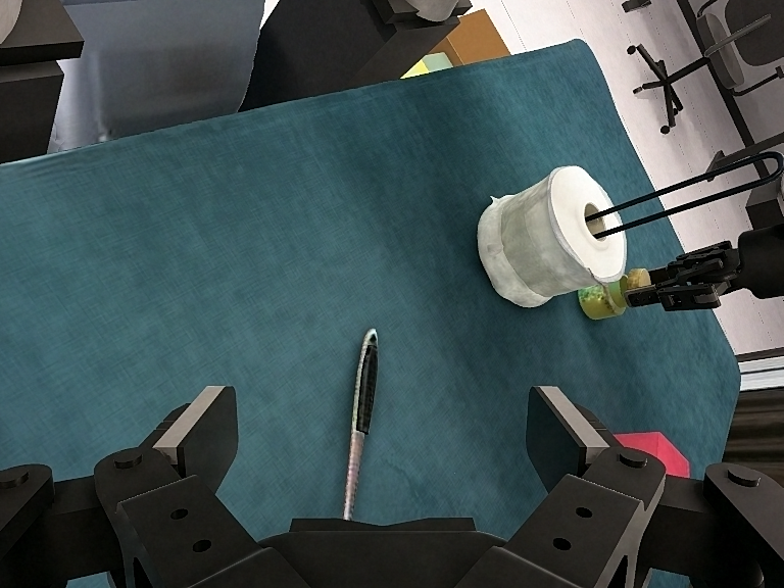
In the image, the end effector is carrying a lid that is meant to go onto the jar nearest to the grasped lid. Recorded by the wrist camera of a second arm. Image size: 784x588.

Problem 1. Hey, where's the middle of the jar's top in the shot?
(627, 289)

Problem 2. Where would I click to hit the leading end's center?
(632, 287)

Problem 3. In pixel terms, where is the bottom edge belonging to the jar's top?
(632, 305)

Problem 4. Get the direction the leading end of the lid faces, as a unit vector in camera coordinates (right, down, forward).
[-0.73, 0.03, 0.68]

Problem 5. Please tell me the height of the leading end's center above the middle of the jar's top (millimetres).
7.7 mm

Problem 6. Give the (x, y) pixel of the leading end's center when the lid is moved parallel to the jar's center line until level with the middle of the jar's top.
(626, 289)

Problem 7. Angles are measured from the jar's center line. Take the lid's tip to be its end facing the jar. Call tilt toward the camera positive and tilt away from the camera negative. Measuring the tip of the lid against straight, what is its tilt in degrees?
+5°

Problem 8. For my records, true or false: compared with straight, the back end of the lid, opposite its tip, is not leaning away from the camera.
False

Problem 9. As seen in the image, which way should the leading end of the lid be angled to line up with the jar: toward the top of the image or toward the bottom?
bottom

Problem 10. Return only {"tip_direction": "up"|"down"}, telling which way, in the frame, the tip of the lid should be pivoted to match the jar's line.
{"tip_direction": "down"}

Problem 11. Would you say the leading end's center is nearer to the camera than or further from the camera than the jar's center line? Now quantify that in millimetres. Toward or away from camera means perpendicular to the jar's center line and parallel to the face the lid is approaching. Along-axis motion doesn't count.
Can't tell exactly from this view: somewhere between 7.0 mm nearer and 6.0 mm further. A closer look or another angle would help.
